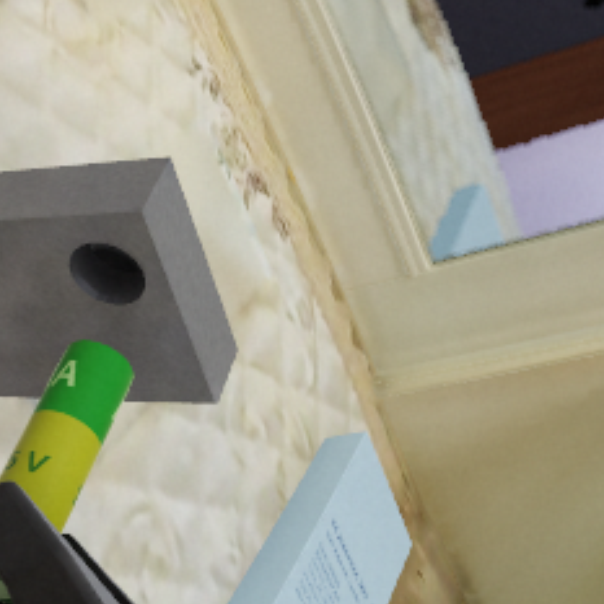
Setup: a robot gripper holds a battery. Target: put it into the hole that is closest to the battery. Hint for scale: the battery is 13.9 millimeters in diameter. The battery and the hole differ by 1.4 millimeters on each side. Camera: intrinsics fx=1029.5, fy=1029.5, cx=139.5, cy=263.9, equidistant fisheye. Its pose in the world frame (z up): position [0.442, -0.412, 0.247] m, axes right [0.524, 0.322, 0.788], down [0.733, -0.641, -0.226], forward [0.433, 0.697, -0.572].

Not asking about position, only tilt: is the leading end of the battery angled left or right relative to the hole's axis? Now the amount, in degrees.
0 degrees
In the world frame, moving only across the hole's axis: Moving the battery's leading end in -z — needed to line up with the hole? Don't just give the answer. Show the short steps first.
Move right ≈ -6.8 mm, along [0.80, 0.00, 0.59]
Move away from the camera ≈ 2.5 mm, along [0.59, 0.00, -0.80]
z: -6.8 × 0.59 + 2.5 × -0.8 = -6.0 mm
So: yes
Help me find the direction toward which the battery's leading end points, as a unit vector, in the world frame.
[-0.05, 1.00, 0.06]
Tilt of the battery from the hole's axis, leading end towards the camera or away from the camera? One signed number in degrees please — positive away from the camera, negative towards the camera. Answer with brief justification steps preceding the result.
Leading end at (102, 359)
30 mm back along its center line: (39, 486)
If it were straight, that would be at (42, 481)
The difference has a component of 7.0 px away from the camera
At about 2.93 px/mm, that's 7.0 / 2.93 = 2.4 mm
Its back end leans asin(2.4 / 30) = 5° that way, so its leading end points towards the camera
So: -5
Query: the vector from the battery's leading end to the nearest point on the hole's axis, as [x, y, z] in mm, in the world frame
[-4.0, 0.0, -6.1]
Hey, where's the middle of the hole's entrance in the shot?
(106, 274)
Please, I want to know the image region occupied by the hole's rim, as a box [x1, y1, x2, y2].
[68, 242, 145, 304]
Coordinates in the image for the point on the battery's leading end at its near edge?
(112, 341)
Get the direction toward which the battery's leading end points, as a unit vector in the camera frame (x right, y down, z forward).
[0.35, -0.69, 0.64]
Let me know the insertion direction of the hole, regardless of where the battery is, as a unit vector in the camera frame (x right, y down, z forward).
[0.32, -0.64, 0.70]
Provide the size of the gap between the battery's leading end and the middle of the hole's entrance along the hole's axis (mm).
22.6 mm
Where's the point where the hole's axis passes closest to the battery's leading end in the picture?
(66, 350)
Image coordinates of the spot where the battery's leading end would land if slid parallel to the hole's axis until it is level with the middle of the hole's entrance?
(140, 282)
